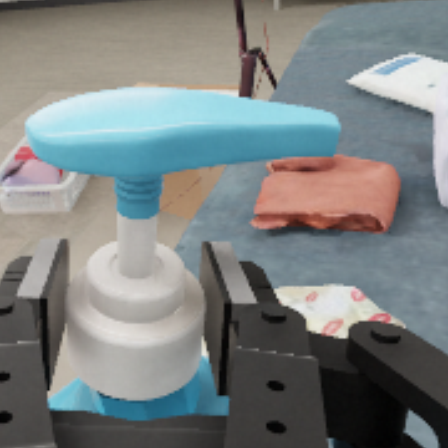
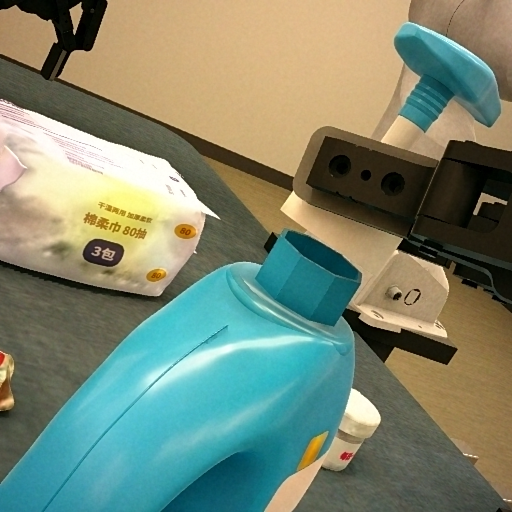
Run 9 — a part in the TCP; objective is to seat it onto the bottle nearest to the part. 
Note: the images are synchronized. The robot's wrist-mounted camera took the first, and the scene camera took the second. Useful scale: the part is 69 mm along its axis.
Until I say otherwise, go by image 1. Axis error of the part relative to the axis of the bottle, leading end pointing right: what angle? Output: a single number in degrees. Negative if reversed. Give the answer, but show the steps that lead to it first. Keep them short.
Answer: Leading end at (133, 346)
50 mm back along its center line: (138, 181)
If it were straight, that would be at (93, 187)
The difference has a component of 44.8 px right
At about 4.49 px/mm, that's 44.8 / 4.49 = 10.0 mm
Its tail end leans asin(10.0 / 50) = 12° that way, so its leading end points left
Answer: -12
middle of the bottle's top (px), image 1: (137, 358)
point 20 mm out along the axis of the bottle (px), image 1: (123, 302)
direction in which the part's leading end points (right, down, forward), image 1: [0.01, 0.86, 0.51]
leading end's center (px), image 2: (328, 242)
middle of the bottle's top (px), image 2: (322, 255)
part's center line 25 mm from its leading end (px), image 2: (376, 174)
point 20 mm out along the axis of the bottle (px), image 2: (356, 199)
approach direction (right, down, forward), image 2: [-0.49, 0.83, 0.27]
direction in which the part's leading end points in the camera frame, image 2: [-0.57, 0.82, 0.09]
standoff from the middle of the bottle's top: 4.3 mm
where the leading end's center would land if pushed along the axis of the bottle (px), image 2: (321, 254)
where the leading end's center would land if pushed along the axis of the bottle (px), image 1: (136, 358)

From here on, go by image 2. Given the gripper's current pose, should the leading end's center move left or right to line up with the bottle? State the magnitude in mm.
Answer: 0.3 mm right
